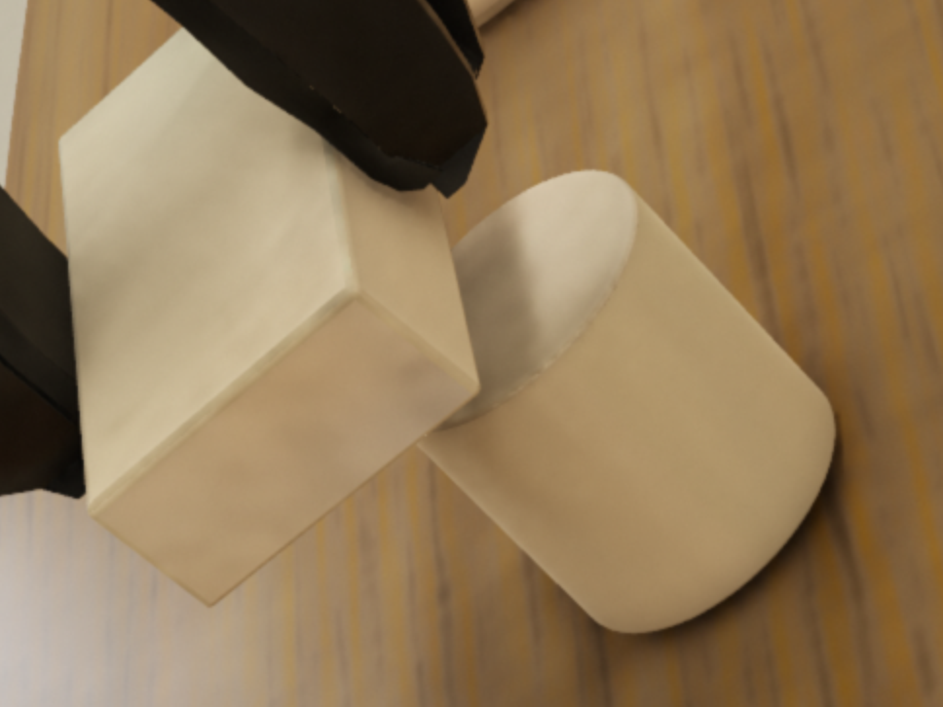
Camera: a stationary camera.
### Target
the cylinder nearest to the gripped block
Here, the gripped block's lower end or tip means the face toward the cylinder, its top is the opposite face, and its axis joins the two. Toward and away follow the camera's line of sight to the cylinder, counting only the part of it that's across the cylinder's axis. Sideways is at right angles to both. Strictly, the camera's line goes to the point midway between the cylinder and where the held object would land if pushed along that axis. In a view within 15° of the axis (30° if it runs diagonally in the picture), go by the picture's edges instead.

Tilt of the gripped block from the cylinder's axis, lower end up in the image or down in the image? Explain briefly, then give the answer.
Lower end at (311, 303)
10 mm back along its center line: (229, 234)
If it were straight, that would be at (234, 228)
The difference has a component of 7.3 px down in the image
At about 11.83 px/mm, that's 7.3 / 11.83 = 0.6 mm
Its top leans asin(0.6 / 10) = 3° that way, so its lower end points up in the image
Answer: up
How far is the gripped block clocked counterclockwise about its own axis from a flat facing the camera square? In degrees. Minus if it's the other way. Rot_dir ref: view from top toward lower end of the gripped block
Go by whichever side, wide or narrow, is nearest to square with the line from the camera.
-20
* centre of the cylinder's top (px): (504, 296)
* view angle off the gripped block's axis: 64 degrees
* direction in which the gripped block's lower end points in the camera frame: [0.69, 0.55, 0.47]
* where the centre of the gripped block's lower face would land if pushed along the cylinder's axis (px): (417, 406)
